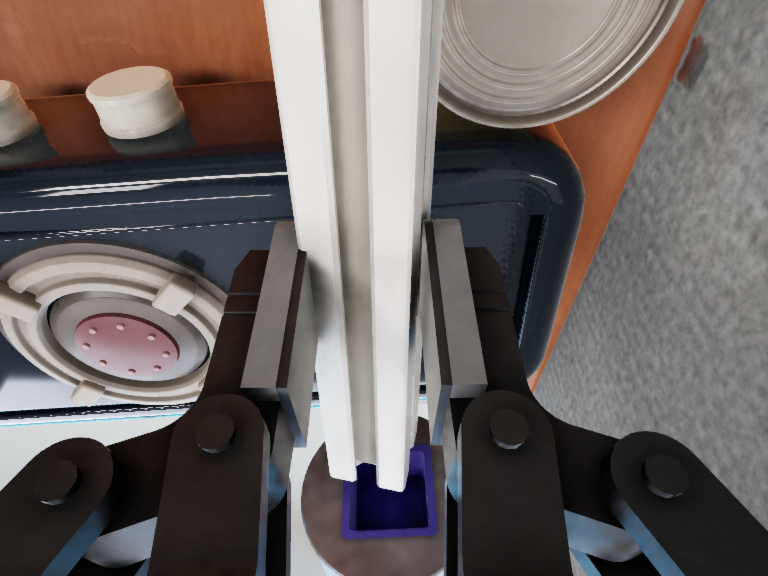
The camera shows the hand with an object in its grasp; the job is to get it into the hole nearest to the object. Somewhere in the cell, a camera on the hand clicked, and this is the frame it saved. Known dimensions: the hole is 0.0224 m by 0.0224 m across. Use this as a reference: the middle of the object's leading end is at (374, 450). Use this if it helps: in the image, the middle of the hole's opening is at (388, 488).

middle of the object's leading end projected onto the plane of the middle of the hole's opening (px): (377, 466)
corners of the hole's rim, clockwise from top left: (351, 454), (423, 450), (430, 527), (349, 531)
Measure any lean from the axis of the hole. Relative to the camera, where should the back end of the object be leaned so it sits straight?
Toward the camera
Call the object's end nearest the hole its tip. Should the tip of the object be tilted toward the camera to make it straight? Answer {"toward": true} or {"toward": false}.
{"toward": false}
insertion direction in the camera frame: [0.07, 0.70, 0.71]
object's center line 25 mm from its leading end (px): (373, 395)
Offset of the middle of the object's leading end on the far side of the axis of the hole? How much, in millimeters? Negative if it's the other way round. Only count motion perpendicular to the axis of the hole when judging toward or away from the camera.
7.3
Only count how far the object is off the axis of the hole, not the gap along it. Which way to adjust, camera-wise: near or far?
Near.
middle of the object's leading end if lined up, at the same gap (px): (386, 473)
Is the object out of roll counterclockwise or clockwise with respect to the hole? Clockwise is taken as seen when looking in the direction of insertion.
clockwise
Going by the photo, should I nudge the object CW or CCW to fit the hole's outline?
Nudge it 14° CCW.
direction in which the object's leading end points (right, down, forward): [0.01, 0.77, 0.63]
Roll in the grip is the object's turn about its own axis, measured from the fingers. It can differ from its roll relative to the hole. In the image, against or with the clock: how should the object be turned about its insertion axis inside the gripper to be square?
against the clock
